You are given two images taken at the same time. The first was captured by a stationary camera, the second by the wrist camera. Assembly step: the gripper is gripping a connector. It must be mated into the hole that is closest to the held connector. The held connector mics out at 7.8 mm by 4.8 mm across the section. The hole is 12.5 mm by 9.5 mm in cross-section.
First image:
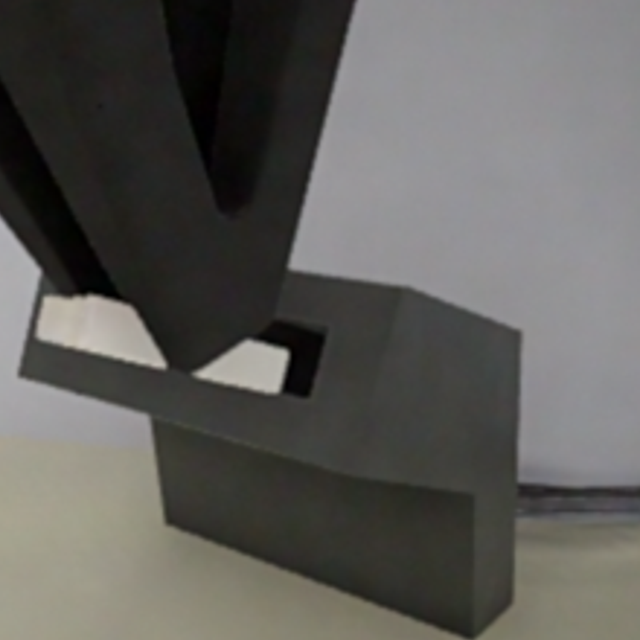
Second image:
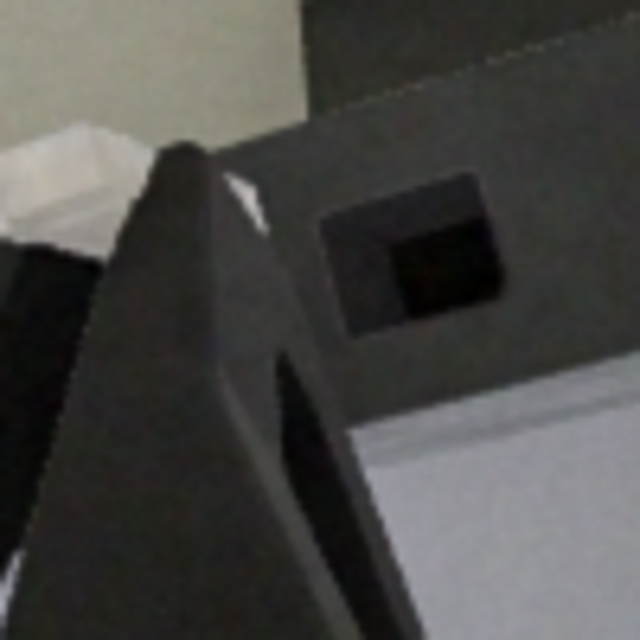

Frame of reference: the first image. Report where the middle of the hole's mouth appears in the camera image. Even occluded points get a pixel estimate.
(279, 355)

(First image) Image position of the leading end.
(256, 367)

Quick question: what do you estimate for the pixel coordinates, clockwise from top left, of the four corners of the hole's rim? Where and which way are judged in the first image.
(250, 311), (329, 326), (309, 400), (232, 381)

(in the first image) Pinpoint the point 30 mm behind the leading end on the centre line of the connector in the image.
(71, 319)

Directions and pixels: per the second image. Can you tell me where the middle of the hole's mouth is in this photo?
(411, 255)

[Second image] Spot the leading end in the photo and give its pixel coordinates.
(213, 233)

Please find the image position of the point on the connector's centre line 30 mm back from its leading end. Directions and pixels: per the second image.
(43, 180)

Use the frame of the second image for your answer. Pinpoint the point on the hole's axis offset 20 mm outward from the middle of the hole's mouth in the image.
(329, 223)

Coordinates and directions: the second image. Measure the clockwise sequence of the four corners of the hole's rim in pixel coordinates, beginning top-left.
(315, 217), (474, 169), (511, 294), (348, 340)

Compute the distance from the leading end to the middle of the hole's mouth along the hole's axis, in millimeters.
16.4 mm

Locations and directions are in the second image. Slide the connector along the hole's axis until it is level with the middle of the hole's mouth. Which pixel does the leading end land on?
(288, 258)

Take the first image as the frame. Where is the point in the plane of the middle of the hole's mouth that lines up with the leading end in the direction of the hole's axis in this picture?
(334, 386)

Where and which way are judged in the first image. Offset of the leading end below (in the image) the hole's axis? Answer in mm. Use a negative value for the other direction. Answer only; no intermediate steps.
2.1

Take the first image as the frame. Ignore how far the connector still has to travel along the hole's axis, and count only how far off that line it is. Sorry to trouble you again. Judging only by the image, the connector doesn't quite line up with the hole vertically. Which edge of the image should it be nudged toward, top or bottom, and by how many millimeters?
Top, 2.1 mm

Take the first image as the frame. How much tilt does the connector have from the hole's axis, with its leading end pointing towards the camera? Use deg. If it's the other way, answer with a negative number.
0.0

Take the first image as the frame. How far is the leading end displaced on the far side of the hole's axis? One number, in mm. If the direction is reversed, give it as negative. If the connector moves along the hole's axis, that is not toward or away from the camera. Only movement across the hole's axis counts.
-9.2

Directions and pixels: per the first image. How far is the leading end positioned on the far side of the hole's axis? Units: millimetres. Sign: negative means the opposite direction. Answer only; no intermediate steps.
-9.2
